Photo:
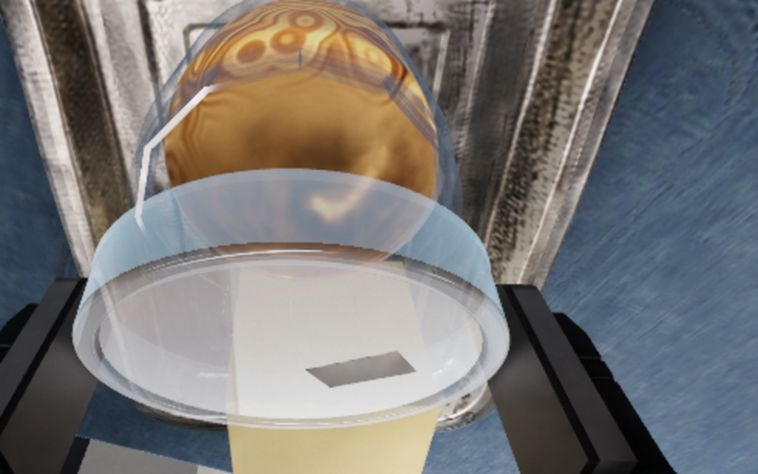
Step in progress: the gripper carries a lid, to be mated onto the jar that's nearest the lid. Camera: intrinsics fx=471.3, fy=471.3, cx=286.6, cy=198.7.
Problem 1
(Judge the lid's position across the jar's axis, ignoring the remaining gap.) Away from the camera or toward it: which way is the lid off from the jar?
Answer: away

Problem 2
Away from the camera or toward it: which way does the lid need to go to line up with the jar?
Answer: toward

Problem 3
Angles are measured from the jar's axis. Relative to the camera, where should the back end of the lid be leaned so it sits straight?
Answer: Toward the camera

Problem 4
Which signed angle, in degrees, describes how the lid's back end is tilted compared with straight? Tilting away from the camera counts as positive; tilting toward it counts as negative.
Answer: +15°

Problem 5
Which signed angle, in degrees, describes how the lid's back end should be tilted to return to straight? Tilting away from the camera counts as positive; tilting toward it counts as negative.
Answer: -15°
